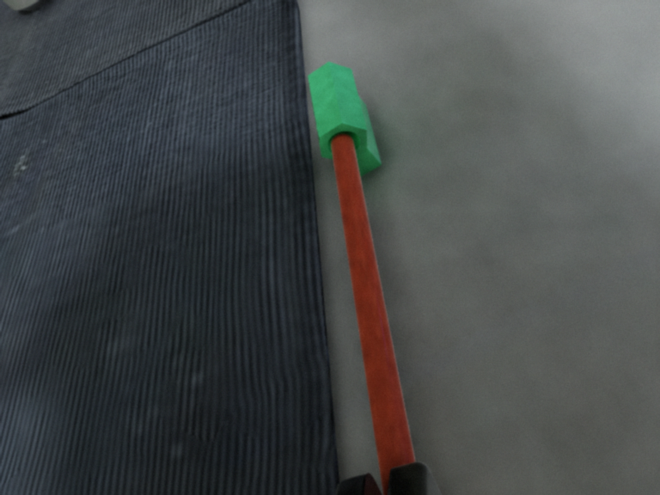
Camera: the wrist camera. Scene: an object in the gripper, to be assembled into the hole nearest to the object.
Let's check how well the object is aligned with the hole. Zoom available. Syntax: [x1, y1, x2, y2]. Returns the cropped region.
[290, 90, 390, 190]
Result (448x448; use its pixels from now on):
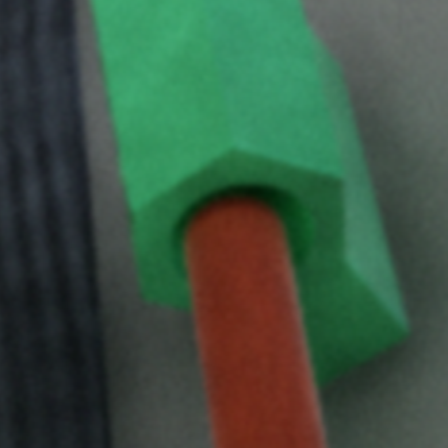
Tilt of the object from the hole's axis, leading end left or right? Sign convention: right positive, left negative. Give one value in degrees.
+1.4
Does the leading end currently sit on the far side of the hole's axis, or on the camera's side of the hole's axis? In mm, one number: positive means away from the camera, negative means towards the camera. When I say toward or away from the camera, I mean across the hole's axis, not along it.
-1.9
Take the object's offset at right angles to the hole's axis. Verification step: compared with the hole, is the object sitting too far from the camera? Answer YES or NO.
NO
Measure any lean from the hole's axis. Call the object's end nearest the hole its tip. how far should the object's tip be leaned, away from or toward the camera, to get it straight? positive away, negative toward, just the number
-5.2°
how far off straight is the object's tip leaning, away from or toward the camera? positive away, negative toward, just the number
+5.2°
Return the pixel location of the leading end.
[233, 234]
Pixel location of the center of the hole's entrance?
[241, 240]
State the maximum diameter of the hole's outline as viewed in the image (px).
147 px
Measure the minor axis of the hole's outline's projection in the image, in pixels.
108 px
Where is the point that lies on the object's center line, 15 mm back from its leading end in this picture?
[254, 359]
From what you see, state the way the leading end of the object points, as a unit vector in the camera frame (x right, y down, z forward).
[-0.09, -0.75, 0.66]
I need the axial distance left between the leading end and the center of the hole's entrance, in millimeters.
1.1 mm
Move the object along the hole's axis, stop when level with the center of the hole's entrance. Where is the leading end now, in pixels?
[231, 224]
